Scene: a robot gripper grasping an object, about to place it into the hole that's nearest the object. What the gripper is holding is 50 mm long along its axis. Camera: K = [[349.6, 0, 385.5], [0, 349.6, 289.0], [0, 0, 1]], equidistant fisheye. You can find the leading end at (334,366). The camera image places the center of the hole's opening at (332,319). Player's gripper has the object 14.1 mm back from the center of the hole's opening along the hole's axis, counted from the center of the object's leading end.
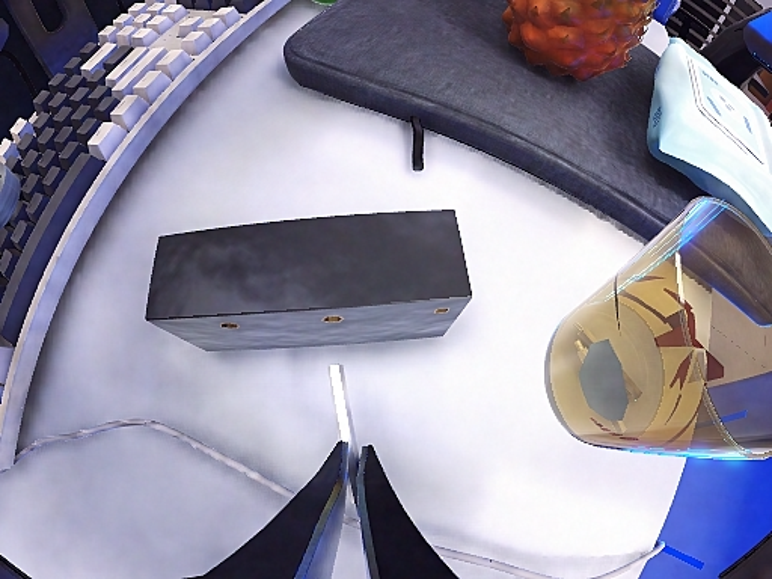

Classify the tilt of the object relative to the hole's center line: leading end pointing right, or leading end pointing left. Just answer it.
left
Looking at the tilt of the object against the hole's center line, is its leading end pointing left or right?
left
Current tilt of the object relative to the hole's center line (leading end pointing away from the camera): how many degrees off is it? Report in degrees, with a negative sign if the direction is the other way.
+3
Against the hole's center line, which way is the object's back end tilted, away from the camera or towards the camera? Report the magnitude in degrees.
towards, 3°
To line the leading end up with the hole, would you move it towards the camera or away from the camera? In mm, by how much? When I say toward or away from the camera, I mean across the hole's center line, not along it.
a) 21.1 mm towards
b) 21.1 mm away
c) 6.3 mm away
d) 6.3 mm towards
d
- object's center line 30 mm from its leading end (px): (350,456)
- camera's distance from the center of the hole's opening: 11.3 cm
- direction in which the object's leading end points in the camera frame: [-0.19, -0.90, 0.39]
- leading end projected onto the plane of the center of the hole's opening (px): (332,324)
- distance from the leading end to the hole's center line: 6.3 mm
